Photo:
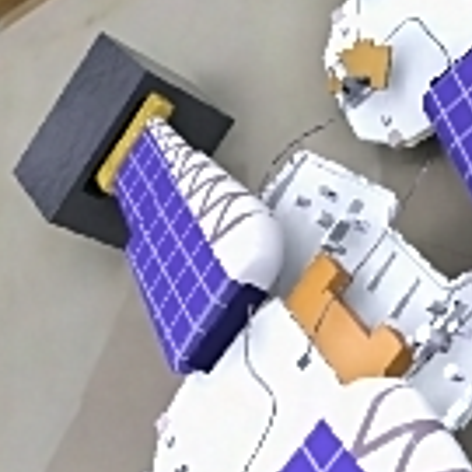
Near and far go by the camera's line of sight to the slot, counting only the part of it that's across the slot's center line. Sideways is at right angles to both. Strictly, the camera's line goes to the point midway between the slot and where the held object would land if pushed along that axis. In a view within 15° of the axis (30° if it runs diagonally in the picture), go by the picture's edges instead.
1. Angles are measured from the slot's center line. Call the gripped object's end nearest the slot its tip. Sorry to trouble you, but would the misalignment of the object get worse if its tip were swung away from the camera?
Yes

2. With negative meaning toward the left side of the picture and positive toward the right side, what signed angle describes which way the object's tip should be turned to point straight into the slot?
-5°

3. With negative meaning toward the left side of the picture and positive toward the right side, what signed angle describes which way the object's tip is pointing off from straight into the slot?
+5°

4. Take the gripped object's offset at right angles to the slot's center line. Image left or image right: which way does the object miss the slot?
Image right
